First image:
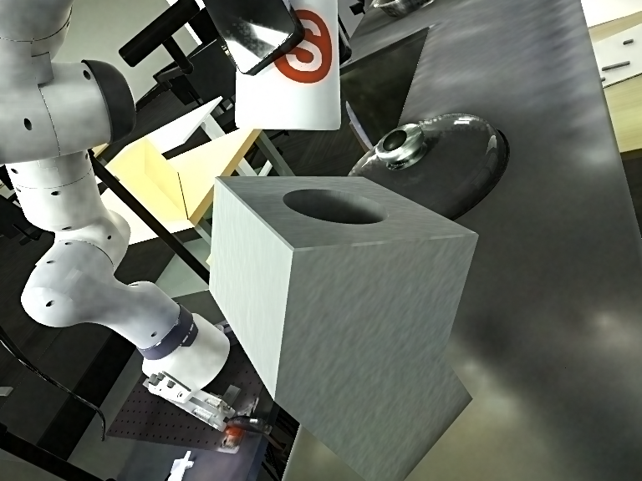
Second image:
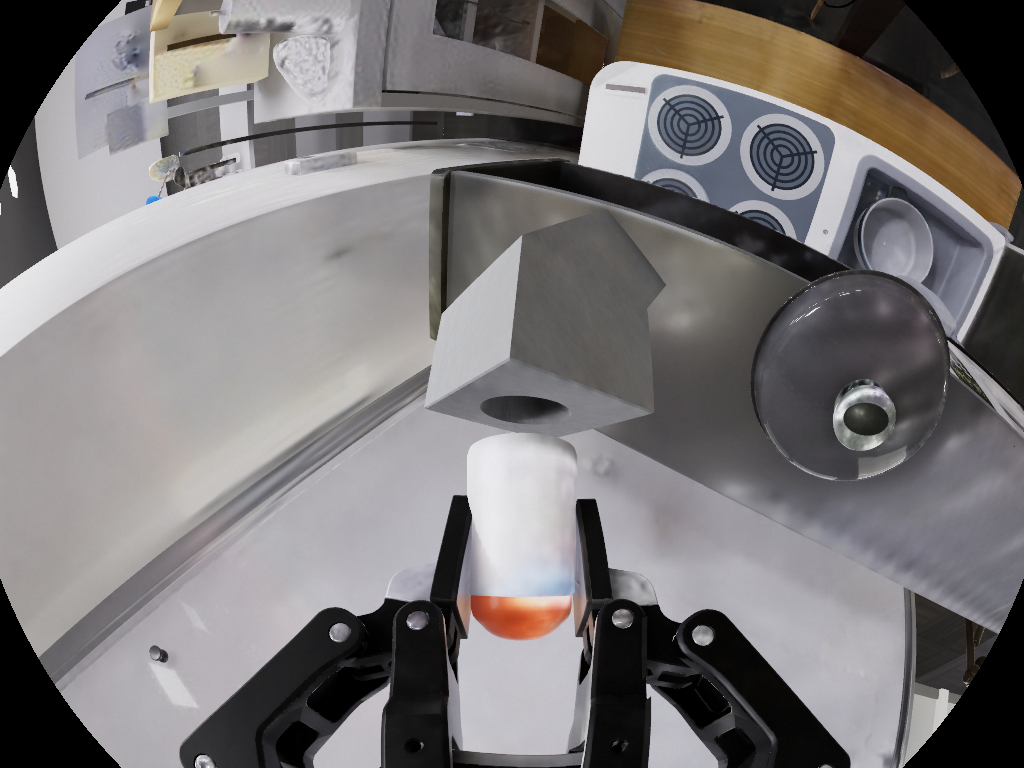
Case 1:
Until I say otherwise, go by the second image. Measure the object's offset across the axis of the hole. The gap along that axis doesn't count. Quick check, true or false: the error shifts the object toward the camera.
True
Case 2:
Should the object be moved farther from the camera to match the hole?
Yes
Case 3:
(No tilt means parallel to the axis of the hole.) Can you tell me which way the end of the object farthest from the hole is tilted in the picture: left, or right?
Right
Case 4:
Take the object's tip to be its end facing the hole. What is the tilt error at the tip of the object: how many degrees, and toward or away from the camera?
10° away from the camera
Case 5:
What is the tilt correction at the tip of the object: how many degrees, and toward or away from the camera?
10° toward the camera
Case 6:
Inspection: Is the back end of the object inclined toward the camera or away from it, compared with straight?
The back end is inclined 10° toward the camera.
